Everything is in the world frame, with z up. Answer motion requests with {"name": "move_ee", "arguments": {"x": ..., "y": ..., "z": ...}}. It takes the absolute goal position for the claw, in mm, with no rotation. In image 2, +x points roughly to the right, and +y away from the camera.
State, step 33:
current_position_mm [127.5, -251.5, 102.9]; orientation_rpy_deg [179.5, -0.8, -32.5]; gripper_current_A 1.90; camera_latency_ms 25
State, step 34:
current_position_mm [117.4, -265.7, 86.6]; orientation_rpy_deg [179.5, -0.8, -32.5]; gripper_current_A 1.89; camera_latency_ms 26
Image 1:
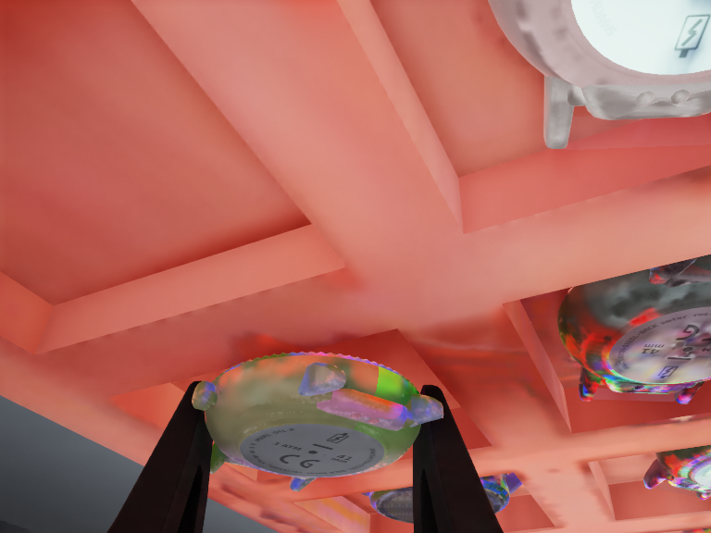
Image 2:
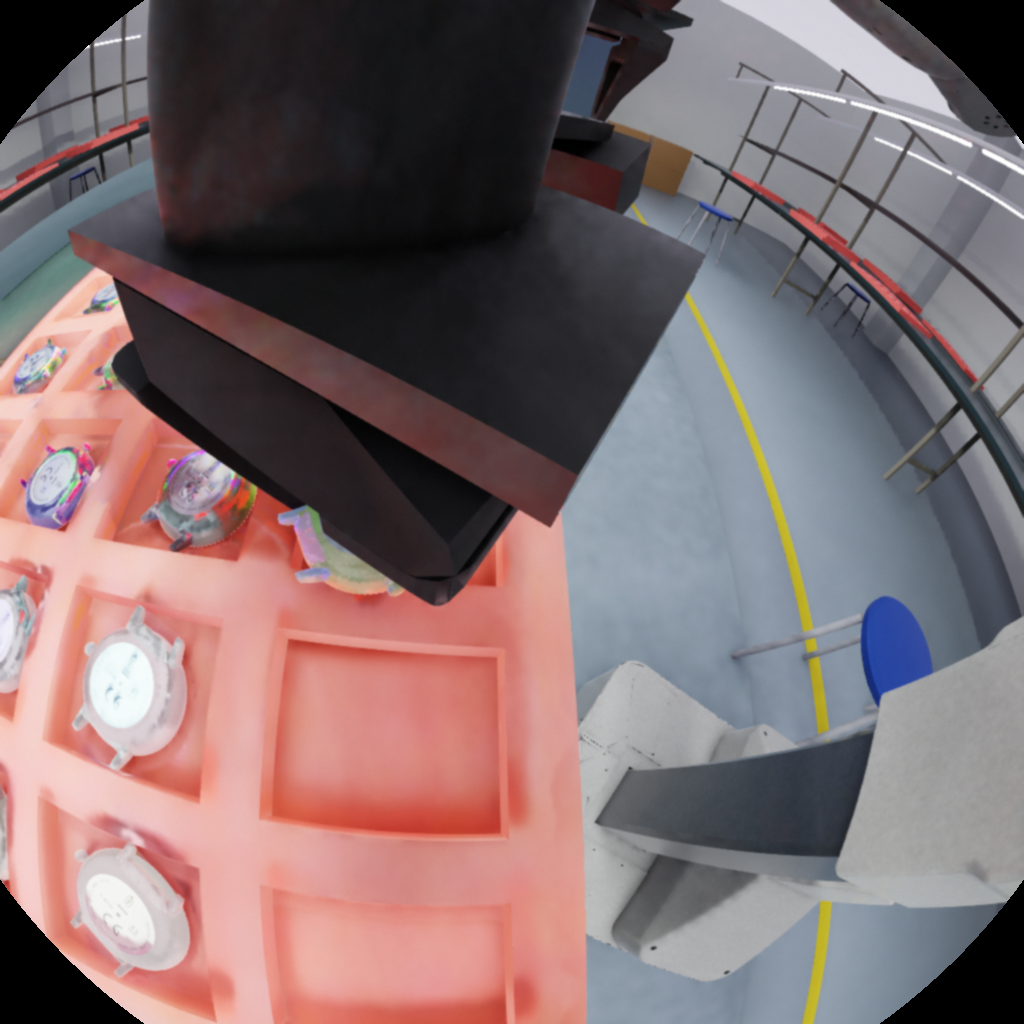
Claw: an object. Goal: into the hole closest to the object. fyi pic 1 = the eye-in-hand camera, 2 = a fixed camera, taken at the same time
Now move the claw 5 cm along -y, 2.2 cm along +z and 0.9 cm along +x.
{"name": "move_ee", "arguments": {"x": 126.4, "y": -315.7, "z": 108.6}}
